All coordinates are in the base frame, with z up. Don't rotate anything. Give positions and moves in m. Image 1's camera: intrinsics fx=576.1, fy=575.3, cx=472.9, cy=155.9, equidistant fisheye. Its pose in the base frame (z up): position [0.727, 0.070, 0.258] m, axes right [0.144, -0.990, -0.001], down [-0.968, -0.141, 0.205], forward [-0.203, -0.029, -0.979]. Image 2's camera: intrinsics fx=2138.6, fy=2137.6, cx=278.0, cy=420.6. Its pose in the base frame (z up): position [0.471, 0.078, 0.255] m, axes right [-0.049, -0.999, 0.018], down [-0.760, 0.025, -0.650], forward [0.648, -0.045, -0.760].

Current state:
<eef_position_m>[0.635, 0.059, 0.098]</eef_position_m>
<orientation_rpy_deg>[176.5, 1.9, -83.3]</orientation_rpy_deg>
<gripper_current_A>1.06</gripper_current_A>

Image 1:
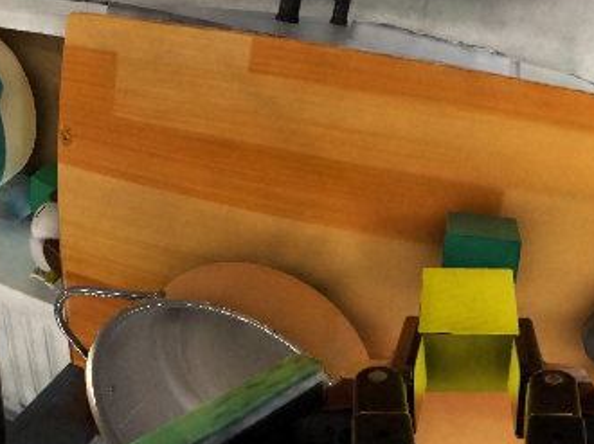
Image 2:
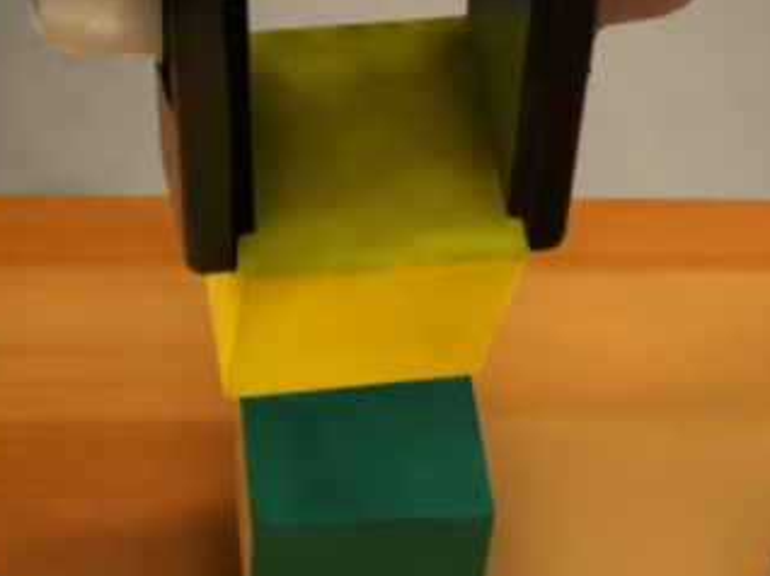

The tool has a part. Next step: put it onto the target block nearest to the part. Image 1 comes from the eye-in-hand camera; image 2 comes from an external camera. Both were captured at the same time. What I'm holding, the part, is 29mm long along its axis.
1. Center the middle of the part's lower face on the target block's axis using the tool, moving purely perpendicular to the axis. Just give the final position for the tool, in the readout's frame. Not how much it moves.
[0.634, 0.054, 0.098]
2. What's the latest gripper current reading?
1.06 A
